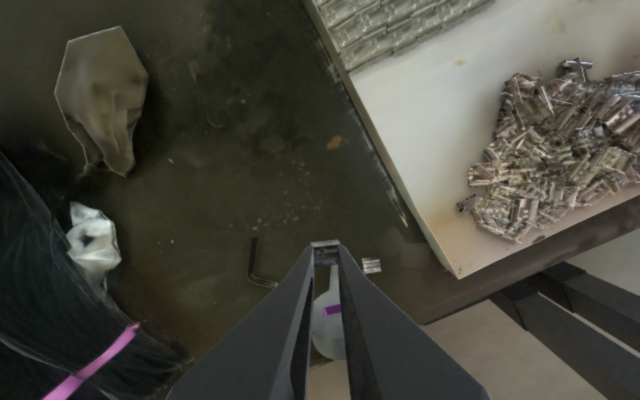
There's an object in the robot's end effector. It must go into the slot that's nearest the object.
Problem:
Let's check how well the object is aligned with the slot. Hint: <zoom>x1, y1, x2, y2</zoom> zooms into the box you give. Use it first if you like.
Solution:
<zoom>260, 210, 390, 340</zoom>
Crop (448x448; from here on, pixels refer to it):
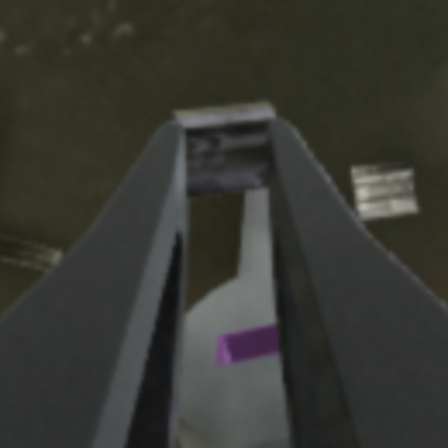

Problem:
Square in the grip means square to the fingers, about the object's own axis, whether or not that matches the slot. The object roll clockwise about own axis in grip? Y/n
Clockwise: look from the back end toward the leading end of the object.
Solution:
No

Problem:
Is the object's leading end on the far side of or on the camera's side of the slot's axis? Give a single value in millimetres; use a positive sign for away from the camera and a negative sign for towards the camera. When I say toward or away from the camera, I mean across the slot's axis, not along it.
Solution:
0

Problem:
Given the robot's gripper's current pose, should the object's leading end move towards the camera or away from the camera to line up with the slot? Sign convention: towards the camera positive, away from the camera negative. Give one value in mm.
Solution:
0

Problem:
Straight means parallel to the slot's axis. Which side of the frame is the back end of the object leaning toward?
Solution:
Right

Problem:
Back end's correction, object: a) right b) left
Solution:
b

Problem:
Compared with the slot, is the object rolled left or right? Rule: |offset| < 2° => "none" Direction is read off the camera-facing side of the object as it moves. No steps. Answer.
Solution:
Right

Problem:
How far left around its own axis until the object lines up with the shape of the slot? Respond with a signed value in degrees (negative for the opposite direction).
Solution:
12

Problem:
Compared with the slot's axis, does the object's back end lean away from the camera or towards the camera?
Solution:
Towards

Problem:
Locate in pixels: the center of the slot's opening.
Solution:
(274, 338)

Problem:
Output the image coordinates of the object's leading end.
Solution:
(226, 189)

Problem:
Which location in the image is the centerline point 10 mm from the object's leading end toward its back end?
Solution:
(224, 130)

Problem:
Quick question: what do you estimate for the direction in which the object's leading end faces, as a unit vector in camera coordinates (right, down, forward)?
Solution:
[0.04, 0.98, 0.22]

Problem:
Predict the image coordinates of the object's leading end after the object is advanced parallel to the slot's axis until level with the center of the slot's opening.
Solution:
(273, 340)

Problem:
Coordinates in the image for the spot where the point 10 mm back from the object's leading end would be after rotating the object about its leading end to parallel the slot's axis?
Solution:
(209, 132)

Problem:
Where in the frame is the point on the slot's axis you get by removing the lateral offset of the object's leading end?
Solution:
(227, 187)
